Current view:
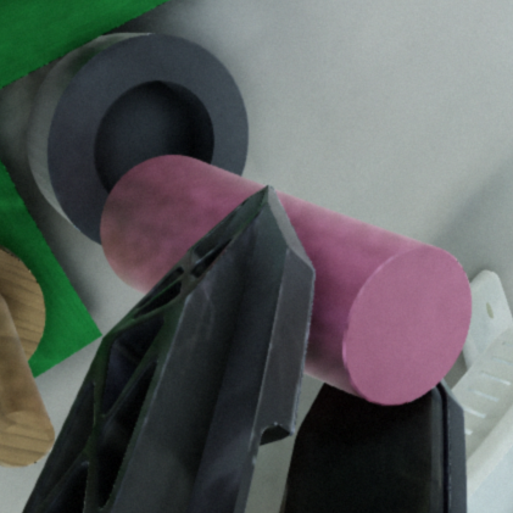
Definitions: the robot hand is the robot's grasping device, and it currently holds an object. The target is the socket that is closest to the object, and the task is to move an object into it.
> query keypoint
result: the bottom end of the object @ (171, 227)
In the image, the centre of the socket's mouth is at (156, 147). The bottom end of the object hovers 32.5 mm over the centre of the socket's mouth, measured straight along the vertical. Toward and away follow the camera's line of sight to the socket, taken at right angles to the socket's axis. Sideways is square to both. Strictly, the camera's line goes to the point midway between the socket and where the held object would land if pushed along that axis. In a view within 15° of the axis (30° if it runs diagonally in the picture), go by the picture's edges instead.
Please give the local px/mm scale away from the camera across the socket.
2.6

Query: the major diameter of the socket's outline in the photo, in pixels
134 px

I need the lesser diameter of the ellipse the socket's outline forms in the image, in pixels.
118 px

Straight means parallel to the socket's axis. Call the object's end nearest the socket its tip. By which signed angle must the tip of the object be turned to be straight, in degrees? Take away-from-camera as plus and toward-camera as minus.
-12°

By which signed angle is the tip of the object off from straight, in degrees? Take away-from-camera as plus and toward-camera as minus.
+12°

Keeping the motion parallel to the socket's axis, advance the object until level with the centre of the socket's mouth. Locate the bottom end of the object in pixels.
(125, 199)

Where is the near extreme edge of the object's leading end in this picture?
(107, 197)

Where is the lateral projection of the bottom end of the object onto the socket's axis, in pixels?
(207, 166)

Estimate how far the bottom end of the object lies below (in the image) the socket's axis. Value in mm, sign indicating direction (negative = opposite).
20.2

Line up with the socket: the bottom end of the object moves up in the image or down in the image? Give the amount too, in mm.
Up, 20.2 mm

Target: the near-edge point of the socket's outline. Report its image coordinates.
(102, 118)

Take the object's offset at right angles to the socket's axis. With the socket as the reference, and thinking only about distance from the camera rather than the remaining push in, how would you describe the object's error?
Closer to the camera than the target

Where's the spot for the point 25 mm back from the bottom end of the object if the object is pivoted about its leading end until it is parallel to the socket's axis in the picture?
(218, 254)

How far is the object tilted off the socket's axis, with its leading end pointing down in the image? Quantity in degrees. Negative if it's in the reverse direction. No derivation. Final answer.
3

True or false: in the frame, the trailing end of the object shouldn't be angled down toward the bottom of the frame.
False

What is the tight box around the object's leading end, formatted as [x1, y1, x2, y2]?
[100, 154, 238, 297]

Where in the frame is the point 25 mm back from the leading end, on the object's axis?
(204, 242)
